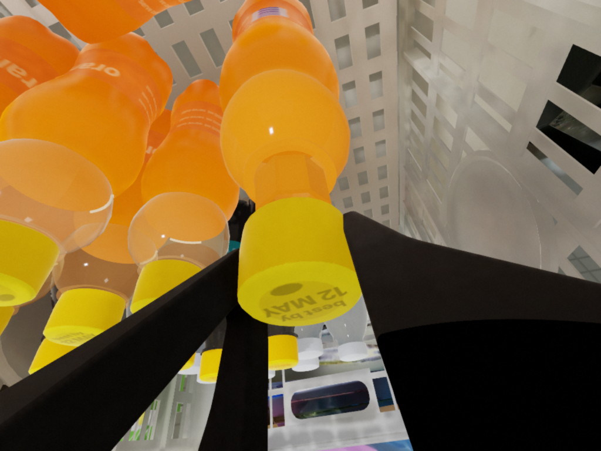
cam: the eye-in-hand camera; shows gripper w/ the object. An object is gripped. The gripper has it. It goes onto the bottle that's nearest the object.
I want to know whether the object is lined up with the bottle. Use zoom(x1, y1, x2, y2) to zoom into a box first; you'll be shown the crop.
zoom(190, 120, 410, 340)
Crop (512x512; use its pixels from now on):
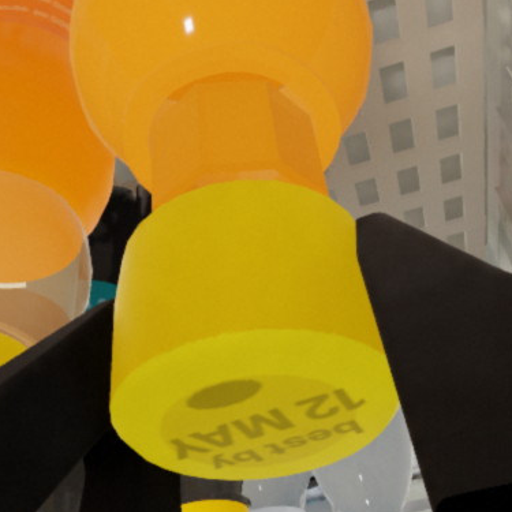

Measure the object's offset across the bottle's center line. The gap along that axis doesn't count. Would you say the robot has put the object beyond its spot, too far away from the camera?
No

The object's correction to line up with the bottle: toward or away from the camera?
Away

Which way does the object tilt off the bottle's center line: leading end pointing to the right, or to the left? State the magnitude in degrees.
1° right

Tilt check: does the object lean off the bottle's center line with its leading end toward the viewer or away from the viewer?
Away
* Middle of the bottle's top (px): [241, 225]
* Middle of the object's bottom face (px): [245, 270]
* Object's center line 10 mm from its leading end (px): [252, 345]
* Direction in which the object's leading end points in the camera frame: [-0.08, -0.73, 0.67]
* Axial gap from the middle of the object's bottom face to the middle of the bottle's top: 9.1 mm
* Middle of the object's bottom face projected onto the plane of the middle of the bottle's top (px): [238, 212]
